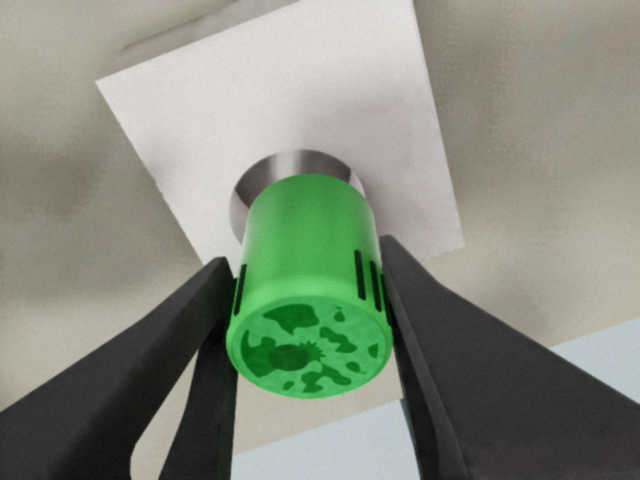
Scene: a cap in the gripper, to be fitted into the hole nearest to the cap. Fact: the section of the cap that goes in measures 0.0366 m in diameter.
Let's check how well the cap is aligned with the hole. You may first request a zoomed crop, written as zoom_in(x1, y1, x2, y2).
zoom_in(110, 30, 470, 390)
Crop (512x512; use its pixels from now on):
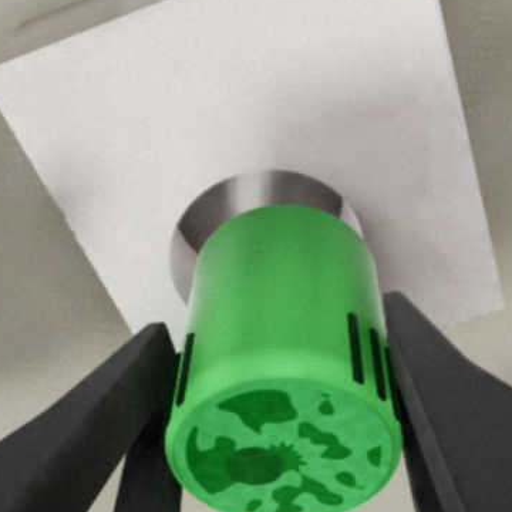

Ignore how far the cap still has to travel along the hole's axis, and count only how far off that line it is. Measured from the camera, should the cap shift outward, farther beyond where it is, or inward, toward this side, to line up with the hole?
Inward

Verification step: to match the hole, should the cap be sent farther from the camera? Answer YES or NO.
NO

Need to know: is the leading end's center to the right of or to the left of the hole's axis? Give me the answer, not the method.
right

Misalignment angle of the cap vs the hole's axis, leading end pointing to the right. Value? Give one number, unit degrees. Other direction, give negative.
6.6

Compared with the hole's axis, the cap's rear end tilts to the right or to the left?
left

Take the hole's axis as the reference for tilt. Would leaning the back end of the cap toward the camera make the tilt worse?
No

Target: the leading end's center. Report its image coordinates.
(285, 281)

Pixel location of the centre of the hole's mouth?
(268, 260)

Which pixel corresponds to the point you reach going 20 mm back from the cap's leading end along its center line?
(284, 347)

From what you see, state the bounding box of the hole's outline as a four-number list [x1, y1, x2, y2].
[169, 169, 364, 339]

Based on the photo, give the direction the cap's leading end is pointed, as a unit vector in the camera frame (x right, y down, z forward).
[-0.01, -0.62, 0.79]

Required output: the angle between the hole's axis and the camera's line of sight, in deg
30.5°

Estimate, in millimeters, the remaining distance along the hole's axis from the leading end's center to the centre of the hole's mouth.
4.2 mm

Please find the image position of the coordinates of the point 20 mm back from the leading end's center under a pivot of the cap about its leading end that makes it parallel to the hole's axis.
(296, 340)

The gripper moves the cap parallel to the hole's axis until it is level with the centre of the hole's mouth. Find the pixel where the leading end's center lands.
(283, 271)

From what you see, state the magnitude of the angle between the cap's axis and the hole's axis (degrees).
7.7°
